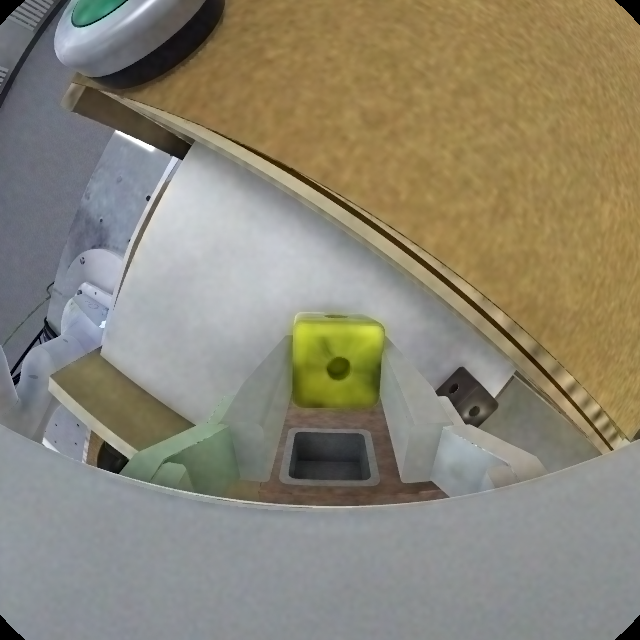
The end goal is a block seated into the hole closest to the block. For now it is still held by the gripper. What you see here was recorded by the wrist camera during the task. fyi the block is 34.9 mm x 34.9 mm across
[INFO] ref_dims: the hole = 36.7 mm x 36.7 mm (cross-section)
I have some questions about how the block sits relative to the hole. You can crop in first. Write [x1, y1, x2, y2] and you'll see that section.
[240, 260, 470, 490]
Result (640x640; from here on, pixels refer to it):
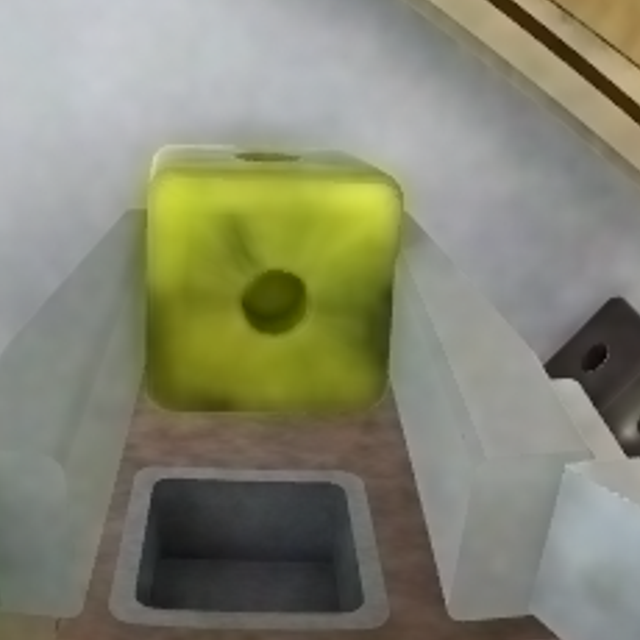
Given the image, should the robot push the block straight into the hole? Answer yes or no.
No. Tilt the block's back end 6 degrees toward the viewer, pivoting on its leading end. Twist it 5 degrees clockwise, as seen from its back end. Move the block 3.0 mm toward the viewer. Then guide it straight in.
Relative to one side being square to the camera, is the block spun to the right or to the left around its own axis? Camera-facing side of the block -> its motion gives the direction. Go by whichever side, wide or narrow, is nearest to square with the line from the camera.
right
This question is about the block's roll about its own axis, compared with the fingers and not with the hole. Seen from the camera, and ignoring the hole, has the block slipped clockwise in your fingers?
No
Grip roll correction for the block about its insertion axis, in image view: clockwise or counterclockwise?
clockwise
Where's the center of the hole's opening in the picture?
[249, 540]
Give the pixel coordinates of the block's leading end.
[256, 375]
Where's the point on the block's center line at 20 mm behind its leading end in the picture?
[262, 253]
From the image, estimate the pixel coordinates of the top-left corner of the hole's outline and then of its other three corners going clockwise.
[154, 476], [344, 482], [366, 612], [132, 607]
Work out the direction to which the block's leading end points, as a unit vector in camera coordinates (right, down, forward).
[-0.04, 0.99, 0.14]
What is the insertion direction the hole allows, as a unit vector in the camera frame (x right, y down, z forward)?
[-0.03, 0.97, 0.25]
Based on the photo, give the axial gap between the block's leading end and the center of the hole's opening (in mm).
31.9
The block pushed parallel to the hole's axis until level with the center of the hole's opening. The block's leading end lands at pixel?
[248, 529]
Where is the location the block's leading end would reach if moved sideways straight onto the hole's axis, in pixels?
[258, 384]
